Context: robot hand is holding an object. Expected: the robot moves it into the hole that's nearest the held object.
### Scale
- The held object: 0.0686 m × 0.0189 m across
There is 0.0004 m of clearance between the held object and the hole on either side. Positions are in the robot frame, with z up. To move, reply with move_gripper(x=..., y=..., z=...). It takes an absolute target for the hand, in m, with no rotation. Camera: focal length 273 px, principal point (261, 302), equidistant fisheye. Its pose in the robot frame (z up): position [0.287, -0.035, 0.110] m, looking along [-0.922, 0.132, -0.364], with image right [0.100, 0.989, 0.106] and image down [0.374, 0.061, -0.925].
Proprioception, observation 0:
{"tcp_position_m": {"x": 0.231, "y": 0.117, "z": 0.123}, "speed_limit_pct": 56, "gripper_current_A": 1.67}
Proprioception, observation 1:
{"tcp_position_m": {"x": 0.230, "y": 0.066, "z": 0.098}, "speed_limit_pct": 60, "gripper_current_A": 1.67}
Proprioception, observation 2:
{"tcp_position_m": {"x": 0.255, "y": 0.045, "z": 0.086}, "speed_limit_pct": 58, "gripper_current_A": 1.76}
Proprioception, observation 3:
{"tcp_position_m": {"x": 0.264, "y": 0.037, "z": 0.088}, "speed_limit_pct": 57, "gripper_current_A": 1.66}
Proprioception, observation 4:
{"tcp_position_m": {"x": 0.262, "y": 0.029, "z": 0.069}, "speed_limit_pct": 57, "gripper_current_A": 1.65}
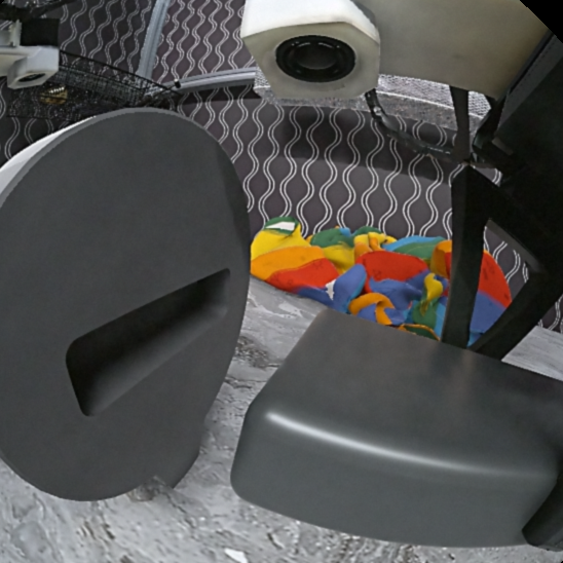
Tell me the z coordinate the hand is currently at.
0.069 m
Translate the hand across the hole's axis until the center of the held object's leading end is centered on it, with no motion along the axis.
move_gripper(x=0.260, y=0.030, z=0.069)
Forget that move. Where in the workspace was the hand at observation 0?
{"x": 0.231, "y": 0.117, "z": 0.123}
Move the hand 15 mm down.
move_gripper(x=0.262, y=0.029, z=0.054)
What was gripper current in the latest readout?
1.65 A
